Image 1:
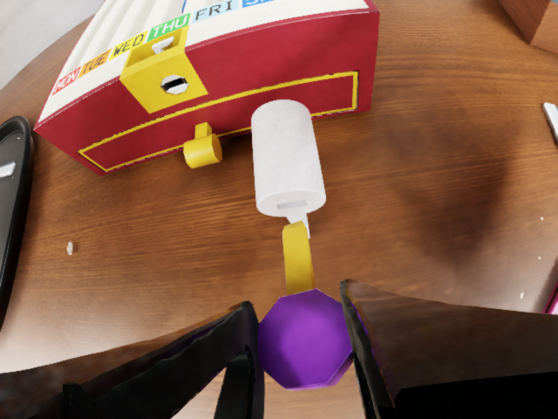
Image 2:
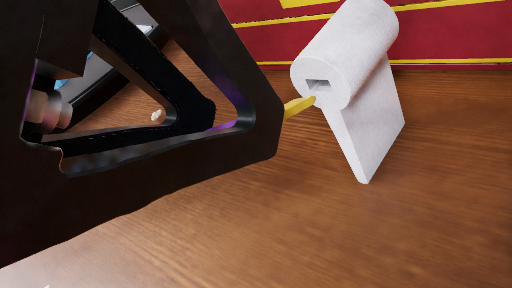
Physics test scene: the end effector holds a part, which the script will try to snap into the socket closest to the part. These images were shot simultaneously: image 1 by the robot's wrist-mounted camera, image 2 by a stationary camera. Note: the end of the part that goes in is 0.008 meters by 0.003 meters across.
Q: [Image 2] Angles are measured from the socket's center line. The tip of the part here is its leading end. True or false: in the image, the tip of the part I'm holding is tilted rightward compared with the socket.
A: True

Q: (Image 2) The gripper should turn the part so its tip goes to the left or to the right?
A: So the tip goes to the left.

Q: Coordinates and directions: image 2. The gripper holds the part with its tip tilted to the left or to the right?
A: The tip is tilted to the right.

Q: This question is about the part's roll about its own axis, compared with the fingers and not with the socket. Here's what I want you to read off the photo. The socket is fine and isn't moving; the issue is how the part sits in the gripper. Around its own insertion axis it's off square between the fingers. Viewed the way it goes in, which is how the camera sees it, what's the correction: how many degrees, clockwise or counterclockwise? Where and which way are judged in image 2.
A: 9.7 degrees clockwise

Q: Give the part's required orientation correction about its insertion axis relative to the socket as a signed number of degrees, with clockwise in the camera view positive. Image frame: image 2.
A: 12.1°

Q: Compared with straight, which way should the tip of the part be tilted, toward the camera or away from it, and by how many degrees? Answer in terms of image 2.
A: Toward the camera, 16.8°

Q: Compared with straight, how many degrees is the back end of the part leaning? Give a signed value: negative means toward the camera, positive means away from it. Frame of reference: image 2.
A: -16.8°
